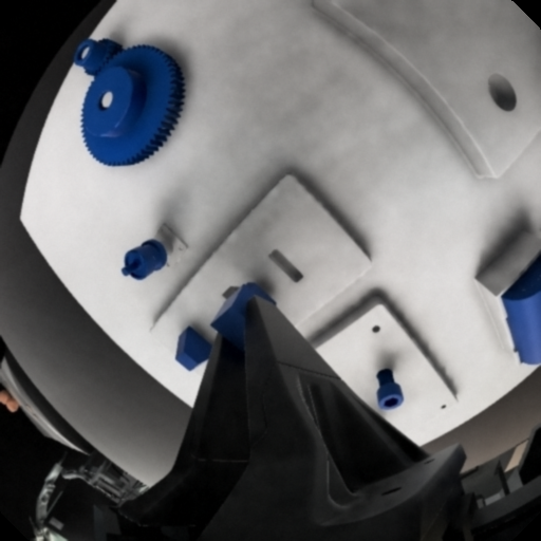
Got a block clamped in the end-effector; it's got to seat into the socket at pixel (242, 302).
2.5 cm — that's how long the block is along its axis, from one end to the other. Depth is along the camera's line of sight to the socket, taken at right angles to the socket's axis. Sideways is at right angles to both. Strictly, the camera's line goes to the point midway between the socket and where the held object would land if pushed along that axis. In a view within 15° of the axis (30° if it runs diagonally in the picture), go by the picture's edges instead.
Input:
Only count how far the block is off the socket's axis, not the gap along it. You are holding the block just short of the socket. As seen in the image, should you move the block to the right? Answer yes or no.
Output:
No
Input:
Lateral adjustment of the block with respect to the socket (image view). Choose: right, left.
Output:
Left
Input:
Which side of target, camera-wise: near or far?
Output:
Near.
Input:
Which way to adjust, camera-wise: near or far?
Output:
Far.
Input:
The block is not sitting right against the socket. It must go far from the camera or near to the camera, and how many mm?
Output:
Far from the camera, by 9 mm.
